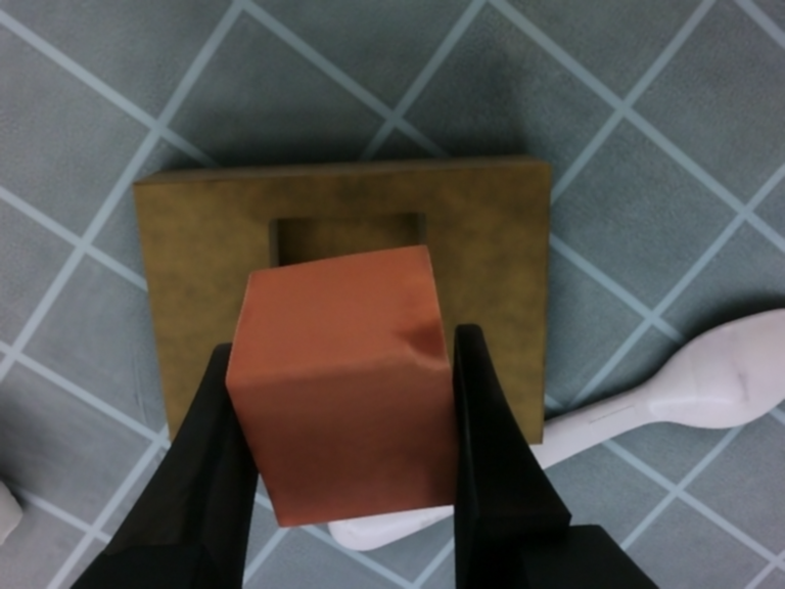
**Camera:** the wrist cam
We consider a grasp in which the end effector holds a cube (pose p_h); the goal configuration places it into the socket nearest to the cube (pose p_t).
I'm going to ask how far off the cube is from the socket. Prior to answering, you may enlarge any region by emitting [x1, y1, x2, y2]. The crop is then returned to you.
[130, 179, 540, 589]
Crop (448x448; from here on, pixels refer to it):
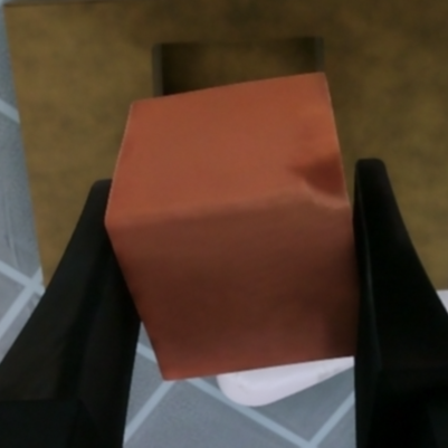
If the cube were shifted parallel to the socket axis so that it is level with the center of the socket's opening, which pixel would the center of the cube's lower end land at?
(240, 123)
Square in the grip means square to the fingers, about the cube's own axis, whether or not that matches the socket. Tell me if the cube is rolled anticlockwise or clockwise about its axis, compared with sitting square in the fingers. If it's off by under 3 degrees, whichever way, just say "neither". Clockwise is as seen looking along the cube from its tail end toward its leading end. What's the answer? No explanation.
anticlockwise
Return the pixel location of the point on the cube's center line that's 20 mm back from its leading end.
(241, 231)
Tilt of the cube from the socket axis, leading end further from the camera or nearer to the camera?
nearer
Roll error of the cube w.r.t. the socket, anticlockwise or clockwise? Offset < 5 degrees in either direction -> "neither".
anticlockwise
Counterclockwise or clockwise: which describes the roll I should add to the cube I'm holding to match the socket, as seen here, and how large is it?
Clockwise, 7°.
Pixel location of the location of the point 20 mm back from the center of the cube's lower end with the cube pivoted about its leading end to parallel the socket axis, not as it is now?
(241, 204)
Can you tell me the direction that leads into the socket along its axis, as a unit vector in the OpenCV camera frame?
[-0.06, -0.29, 0.95]
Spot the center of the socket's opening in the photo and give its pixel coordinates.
(240, 122)
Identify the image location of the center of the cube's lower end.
(241, 163)
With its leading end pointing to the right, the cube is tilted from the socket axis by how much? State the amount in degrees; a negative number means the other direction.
0
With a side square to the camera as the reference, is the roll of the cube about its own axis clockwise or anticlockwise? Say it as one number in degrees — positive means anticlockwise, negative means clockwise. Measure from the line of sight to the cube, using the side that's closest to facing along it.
10
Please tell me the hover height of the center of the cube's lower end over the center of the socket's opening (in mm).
27
